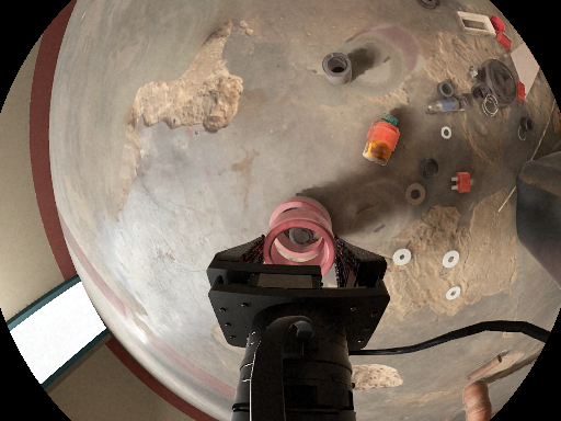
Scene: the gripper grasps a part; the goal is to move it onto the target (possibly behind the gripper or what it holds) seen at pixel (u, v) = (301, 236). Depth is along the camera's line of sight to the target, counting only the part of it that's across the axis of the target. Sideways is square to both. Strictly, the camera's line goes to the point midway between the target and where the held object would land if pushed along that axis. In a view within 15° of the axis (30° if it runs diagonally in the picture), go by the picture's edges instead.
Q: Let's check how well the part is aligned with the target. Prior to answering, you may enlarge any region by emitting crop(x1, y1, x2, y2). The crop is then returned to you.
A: crop(240, 200, 350, 310)
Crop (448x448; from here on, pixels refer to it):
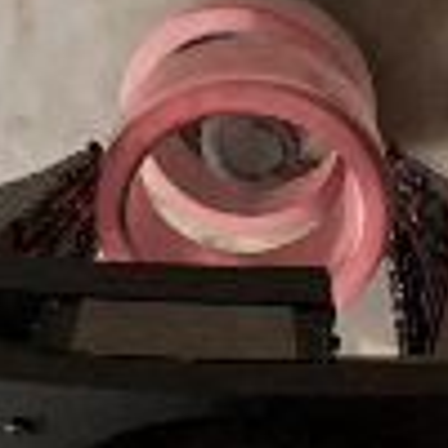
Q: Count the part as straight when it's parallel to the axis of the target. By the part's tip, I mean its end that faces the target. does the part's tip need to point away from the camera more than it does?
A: no
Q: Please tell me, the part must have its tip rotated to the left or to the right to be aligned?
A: To the right.
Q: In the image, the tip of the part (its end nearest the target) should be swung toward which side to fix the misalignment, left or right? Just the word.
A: right
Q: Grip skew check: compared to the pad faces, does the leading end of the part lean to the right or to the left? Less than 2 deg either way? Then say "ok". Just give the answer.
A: ok
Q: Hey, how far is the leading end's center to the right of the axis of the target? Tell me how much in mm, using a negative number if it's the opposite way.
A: 0.6
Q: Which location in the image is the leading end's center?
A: [244, 164]
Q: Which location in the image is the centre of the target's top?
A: [250, 148]
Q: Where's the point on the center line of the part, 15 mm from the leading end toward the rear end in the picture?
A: [244, 191]
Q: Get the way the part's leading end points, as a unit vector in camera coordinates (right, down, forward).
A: [0.09, -0.32, 0.94]
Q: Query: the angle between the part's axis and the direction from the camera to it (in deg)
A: 27
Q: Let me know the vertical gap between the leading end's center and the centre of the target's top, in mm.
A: 8.5
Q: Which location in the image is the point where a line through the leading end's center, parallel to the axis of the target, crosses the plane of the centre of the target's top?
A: [252, 149]
